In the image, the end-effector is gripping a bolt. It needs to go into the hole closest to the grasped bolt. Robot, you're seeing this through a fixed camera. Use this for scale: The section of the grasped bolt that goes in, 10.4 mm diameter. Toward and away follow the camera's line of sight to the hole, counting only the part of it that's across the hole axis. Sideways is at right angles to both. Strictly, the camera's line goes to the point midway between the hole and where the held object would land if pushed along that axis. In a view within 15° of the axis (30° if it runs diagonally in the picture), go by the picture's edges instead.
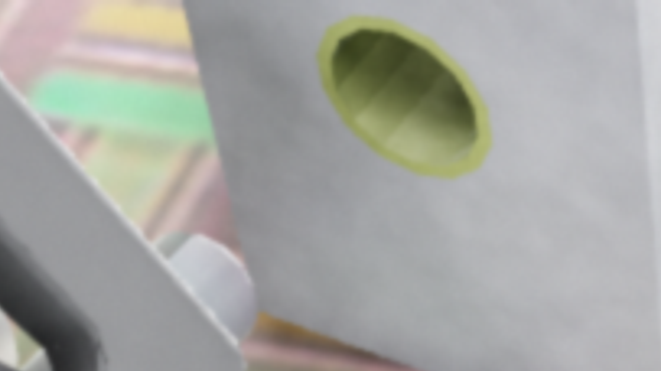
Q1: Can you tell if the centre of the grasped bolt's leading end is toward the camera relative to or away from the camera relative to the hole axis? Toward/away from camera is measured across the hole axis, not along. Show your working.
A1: Leading end at (211, 278), hole at (403, 98)
Gap along the axis ≈ 21.2 mm
Pushed straight in, it lands at (352, 111)
Its miss has a component of 43.2 px away from the camera
Scale that way ≈ 7.27 px/mm
Offset = 43.2 / 7.27 = 5.9 mm
Answer: Away
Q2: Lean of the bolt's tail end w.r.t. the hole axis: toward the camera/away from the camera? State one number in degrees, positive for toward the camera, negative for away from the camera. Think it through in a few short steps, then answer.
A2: Leading end at (211, 278)
10 mm back along its center line: (138, 350)
If it were straight, that would be at (140, 362)
The difference has a component of 6.8 px toward the camera
At about 6.31 px/mm, that's 6.8 / 6.31 = 1.1 mm
Its tail end leans asin(1.1 / 10) = 6° that way, so its leading end points away from the camera
Answer: 6
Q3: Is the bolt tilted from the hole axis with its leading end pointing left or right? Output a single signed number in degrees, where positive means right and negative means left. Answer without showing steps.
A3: 4
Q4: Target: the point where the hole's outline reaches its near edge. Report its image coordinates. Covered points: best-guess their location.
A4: (438, 58)
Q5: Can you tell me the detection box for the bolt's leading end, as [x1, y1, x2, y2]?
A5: [158, 223, 266, 331]
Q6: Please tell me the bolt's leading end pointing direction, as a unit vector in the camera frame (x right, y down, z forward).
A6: [0.51, -0.63, 0.59]
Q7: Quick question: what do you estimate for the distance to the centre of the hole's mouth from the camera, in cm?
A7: 22.3 cm
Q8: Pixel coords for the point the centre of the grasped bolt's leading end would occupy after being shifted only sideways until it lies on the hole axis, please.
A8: (262, 268)
